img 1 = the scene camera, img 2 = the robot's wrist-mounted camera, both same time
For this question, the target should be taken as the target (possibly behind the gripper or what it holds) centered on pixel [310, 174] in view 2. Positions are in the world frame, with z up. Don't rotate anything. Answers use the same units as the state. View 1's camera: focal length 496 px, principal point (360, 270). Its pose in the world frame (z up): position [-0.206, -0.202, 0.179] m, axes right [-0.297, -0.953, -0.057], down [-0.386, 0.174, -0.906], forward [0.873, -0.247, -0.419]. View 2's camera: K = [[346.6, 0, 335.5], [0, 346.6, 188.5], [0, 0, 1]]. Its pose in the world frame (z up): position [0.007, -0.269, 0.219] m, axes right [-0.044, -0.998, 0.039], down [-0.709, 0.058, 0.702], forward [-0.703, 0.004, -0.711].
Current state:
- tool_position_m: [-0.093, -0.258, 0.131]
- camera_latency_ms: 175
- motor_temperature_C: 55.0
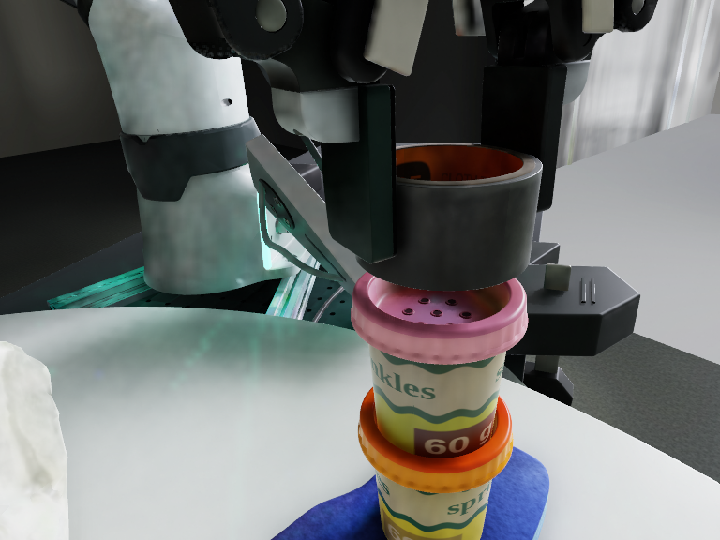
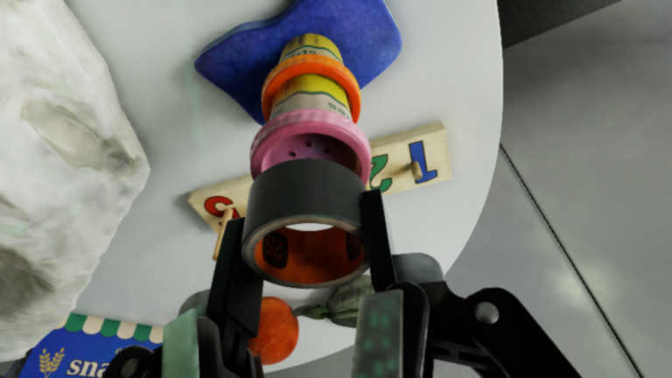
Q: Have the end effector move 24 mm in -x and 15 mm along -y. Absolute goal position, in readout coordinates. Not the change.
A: [-0.117, -0.273, 0.131]
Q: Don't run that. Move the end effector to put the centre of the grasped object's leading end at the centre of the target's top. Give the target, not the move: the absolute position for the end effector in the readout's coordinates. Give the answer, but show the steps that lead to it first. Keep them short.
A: Now at [-0.093, -0.258, 0.131]
Move by [0.004, -0.001, -0.012]
x: -0.093 + 0.004 = -0.089
y: -0.258 - 0.001 = -0.259
z: 0.131 - 0.012 = 0.119
Final answer: [-0.089, -0.259, 0.119]
